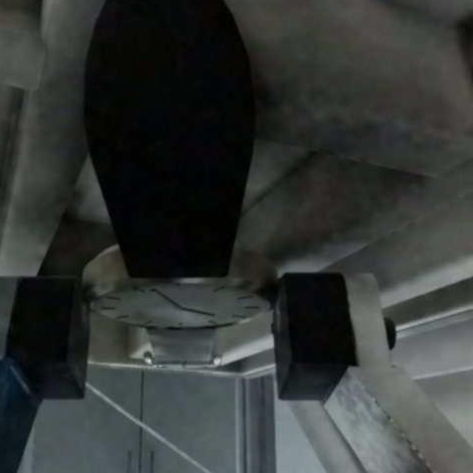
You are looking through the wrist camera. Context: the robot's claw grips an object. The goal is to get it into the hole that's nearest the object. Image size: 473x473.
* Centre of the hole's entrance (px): (182, 245)
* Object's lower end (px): (179, 267)
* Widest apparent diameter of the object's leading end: 187 px
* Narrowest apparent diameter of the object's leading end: 62 px
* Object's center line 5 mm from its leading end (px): (179, 293)
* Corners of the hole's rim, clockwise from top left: (107, 110), (429, 179), (215, 306), (32, 284)
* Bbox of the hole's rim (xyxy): [32, 110, 429, 306]
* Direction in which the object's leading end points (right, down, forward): [0.01, -0.97, 0.25]
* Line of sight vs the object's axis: 71 degrees
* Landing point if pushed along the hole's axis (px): (179, 252)
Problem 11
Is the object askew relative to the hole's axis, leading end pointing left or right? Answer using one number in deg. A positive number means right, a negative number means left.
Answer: -1
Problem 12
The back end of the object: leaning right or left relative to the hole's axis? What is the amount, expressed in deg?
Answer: Right, 1 degree
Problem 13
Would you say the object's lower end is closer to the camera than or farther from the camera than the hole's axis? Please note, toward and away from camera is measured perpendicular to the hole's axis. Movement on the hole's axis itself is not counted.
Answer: Farther
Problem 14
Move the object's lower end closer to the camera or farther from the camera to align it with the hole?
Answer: Closer
